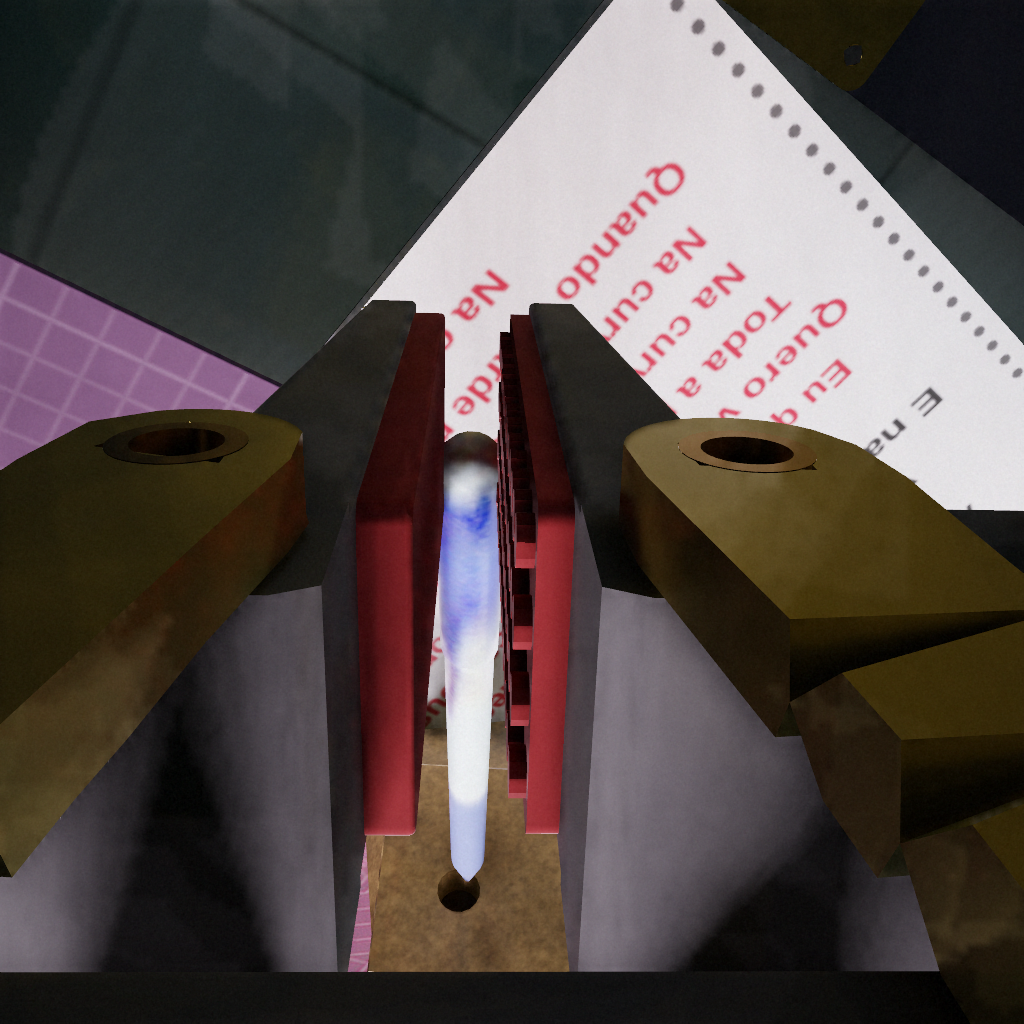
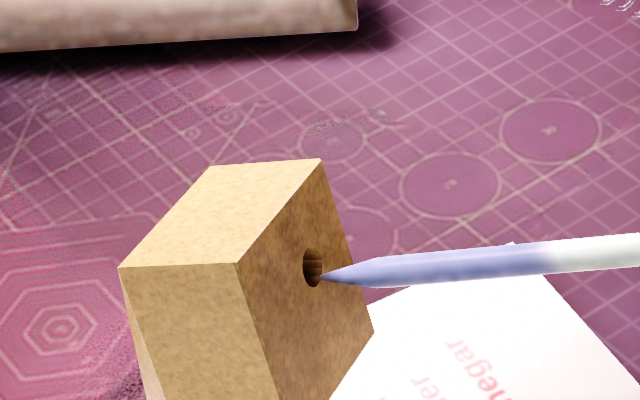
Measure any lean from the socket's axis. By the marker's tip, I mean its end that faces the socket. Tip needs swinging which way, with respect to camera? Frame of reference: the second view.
Toward the camera.

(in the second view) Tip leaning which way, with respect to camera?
Away from the camera.

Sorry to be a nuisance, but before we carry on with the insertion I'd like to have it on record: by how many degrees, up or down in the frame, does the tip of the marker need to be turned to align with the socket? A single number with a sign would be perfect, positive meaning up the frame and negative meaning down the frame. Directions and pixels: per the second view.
+3°

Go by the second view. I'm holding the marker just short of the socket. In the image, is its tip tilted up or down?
Down

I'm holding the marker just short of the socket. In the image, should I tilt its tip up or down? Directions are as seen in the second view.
Up

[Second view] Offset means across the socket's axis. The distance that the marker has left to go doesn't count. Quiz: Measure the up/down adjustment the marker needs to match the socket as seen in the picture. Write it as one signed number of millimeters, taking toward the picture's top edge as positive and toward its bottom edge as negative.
+2.6 mm

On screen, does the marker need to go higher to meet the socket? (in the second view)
Yes
